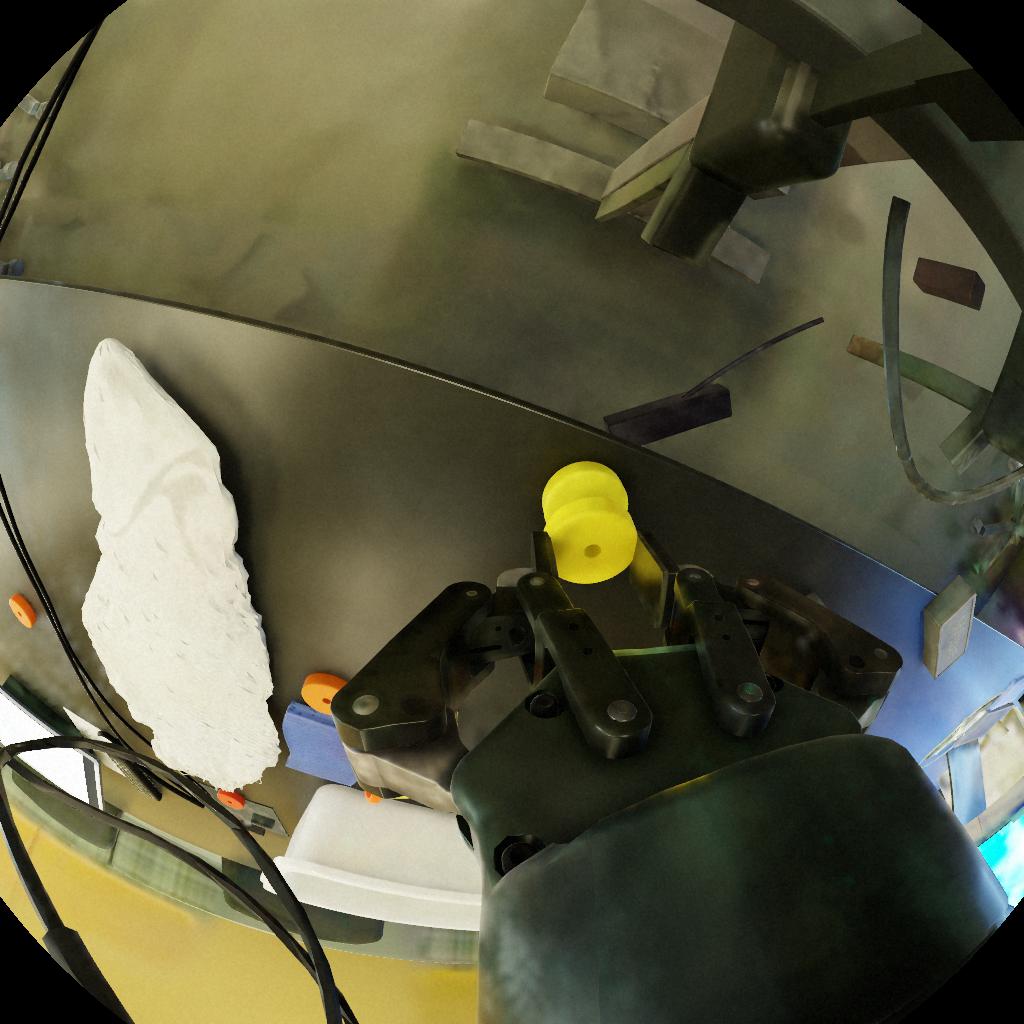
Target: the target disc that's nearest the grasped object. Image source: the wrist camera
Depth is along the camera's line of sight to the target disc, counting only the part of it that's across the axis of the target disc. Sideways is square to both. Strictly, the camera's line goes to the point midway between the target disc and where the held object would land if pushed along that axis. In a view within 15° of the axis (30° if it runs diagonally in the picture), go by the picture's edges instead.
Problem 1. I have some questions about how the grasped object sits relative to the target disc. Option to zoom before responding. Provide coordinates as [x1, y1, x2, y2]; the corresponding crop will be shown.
[530, 430, 700, 600]
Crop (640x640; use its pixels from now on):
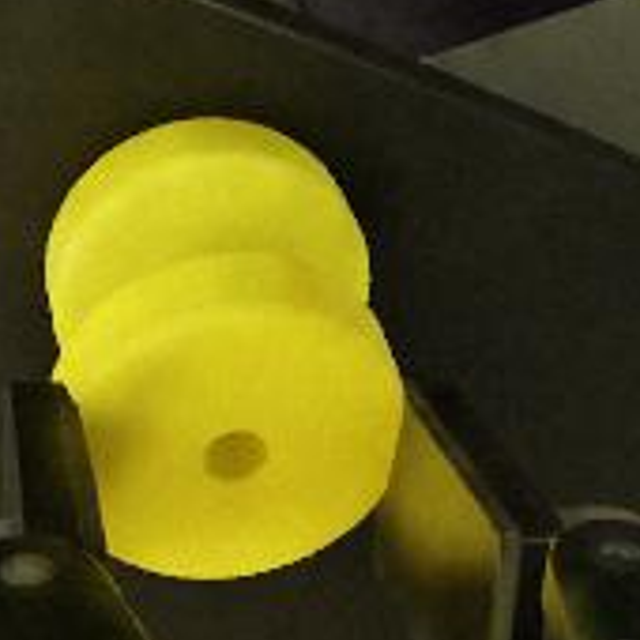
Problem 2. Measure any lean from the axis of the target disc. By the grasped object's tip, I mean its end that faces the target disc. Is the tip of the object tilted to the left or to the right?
The tip is tilted to the right.
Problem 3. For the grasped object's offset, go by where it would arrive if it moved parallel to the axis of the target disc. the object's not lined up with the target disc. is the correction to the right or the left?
to the right
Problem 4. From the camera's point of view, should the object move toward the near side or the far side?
Toward the near side.
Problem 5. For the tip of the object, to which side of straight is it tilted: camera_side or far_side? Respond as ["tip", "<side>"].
["tip", "camera_side"]
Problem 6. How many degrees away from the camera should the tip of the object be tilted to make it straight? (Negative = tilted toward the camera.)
5.2°
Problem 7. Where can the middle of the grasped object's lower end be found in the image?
(219, 388)
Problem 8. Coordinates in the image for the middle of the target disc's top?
(215, 302)
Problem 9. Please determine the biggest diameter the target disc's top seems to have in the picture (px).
321
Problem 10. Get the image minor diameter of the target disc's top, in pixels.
271
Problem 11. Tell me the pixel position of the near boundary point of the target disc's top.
(170, 165)
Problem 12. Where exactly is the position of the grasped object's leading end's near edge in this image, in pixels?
(173, 255)
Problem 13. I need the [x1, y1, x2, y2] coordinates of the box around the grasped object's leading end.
[46, 245, 386, 514]
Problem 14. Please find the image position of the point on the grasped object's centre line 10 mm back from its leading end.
(235, 451)
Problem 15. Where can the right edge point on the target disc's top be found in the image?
(368, 251)
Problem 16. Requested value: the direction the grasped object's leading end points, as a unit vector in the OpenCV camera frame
[-0.03, -0.59, 0.80]
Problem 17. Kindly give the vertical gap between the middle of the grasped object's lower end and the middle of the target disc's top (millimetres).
13.7
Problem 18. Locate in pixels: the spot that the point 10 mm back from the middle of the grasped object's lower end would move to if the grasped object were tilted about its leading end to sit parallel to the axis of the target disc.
(236, 444)
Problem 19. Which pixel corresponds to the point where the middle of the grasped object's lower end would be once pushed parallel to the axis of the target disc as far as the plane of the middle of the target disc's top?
(197, 320)
